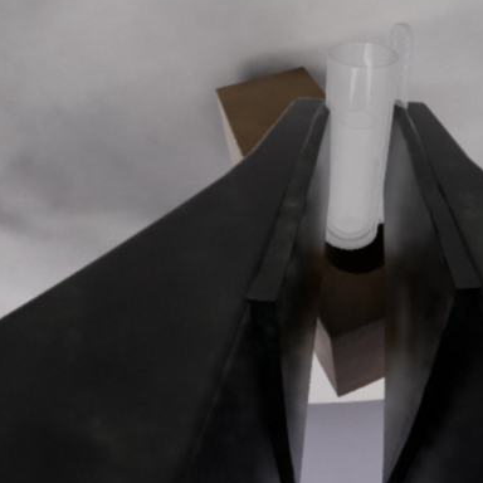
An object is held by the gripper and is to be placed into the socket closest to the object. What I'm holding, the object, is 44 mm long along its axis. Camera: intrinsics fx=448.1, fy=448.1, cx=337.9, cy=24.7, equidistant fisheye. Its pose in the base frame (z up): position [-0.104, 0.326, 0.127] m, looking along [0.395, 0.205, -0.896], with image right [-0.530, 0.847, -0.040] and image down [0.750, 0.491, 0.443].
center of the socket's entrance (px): [366, 240]
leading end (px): [355, 227]
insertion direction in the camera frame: [0.03, 0.90, 0.44]
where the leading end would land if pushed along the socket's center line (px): [356, 232]
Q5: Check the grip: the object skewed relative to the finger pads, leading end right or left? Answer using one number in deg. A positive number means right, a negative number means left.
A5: -1
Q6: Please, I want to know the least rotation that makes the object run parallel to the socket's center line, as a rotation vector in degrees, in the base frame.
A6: [-5, 7, 5]
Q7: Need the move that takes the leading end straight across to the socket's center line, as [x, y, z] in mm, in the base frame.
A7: [-1.2, 1.8, 2.3]
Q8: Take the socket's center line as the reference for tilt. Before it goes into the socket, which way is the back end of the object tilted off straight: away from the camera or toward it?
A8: The back end is tilted 8° away from the camera.
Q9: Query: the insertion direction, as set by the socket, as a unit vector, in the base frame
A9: [0.83, 0.56, 0.00]
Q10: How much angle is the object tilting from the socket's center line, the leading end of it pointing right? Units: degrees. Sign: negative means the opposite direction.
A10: -5
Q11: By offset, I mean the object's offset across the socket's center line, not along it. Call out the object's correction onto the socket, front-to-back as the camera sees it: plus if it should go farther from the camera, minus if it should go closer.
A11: -2.3 mm
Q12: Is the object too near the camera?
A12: No
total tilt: 10 deg
